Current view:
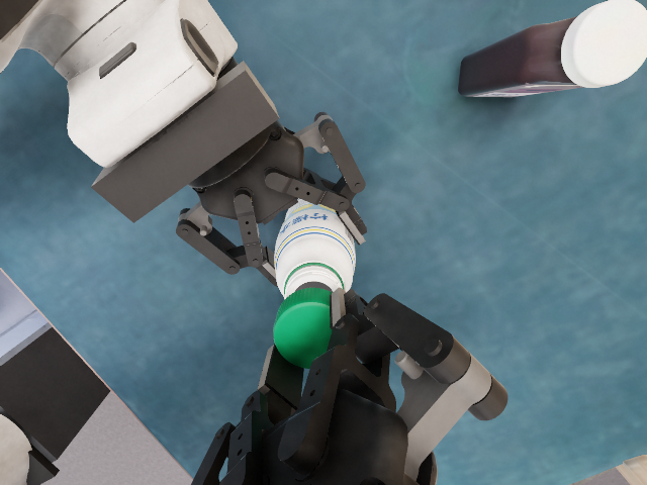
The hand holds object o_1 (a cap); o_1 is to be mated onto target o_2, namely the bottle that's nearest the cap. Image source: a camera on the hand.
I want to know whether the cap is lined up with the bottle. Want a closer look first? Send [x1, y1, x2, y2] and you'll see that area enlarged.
[240, 260, 360, 380]
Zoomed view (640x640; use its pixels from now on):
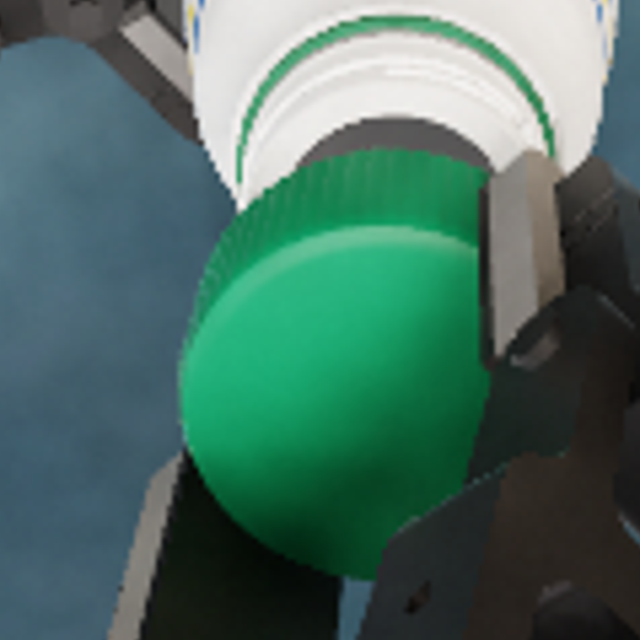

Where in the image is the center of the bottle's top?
[395, 223]

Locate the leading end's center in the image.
[392, 326]

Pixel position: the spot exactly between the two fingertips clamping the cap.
[407, 395]

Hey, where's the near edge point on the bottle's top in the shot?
[398, 79]

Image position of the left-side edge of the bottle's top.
[239, 220]

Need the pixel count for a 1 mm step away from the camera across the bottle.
8.2

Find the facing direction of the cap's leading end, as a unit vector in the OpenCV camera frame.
[0.03, -0.30, 0.95]

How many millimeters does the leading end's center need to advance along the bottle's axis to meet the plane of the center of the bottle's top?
11.4 mm

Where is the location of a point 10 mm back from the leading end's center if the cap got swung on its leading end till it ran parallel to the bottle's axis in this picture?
[391, 375]

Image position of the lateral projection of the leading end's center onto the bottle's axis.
[394, 272]

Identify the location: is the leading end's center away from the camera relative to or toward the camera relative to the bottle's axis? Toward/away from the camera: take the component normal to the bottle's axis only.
away

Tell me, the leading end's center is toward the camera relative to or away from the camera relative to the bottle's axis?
away
